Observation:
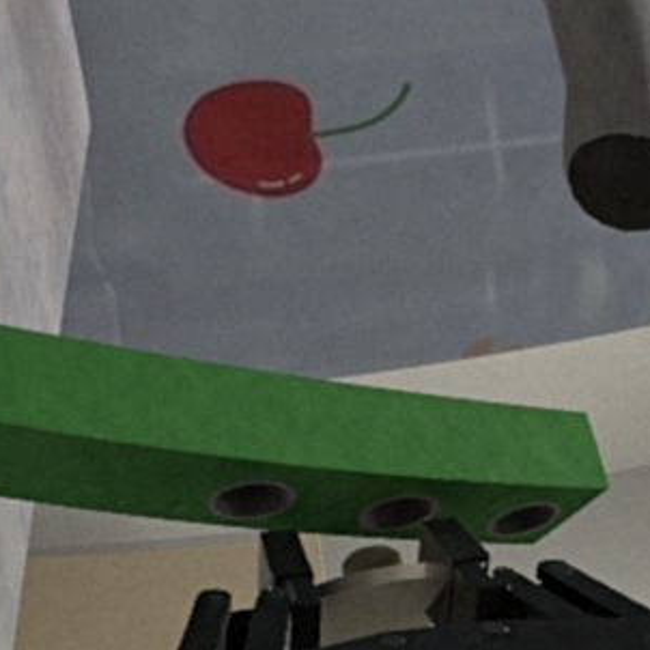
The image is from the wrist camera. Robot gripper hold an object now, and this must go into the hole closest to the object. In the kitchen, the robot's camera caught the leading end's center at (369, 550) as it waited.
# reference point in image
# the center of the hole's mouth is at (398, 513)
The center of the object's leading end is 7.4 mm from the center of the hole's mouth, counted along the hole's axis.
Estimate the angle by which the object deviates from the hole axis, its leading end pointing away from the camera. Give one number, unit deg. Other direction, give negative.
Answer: -0.1
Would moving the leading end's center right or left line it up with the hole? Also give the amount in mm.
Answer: right, 7.1 mm
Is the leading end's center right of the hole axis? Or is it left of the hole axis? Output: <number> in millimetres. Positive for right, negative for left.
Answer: -7.1
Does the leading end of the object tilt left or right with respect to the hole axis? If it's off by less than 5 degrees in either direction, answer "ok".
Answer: ok
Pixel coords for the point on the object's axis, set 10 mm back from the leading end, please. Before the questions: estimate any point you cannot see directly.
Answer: (376, 594)
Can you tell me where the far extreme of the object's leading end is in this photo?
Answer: (371, 559)
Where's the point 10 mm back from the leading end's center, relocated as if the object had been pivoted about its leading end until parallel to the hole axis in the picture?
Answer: (376, 594)
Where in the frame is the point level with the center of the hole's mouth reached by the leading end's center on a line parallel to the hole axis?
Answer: (364, 518)
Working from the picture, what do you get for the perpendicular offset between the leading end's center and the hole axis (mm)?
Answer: 7.2 mm
